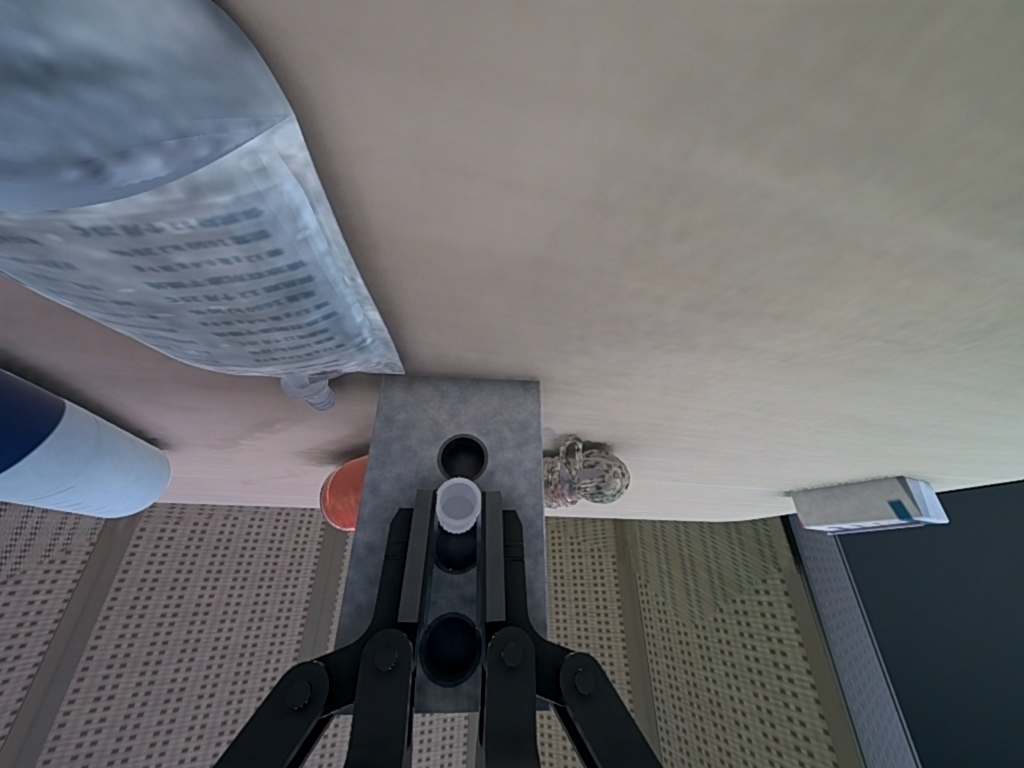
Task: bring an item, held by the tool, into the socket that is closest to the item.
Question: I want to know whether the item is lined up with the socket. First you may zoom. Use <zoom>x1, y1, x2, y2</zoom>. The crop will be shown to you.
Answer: <zoom>380, 420, 570, 610</zoom>
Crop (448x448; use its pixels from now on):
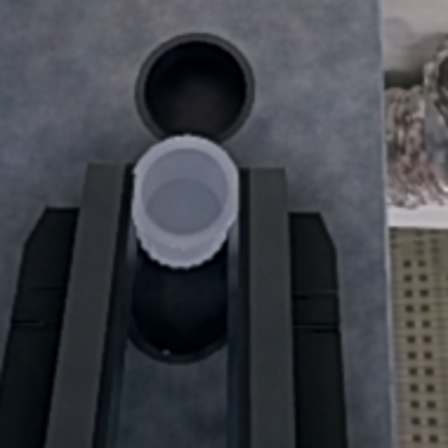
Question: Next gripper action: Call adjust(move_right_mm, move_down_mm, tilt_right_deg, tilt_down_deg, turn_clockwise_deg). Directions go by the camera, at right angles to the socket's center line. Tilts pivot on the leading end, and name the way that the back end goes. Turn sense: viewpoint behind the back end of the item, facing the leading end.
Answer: adjust(0.0, 9.2, -3, 6, 0)
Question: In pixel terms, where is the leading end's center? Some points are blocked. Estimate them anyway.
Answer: [183, 220]
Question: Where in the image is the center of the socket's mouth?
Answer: [182, 290]
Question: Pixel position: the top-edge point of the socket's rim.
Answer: [186, 230]
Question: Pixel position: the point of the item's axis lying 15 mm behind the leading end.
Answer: [184, 194]
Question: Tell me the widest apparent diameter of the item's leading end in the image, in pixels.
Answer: 97 px
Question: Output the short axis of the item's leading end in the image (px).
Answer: 92 px
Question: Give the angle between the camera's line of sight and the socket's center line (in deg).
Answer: 4.7°
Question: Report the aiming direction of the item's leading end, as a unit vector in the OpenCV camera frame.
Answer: [-0.14, 0.53, 0.84]
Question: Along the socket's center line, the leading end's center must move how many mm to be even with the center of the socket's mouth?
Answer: Unclear when looking along the axis: about 0 to 12 mm. A look from the side would settle it.
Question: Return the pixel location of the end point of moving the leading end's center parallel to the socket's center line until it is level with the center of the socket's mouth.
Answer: [186, 228]
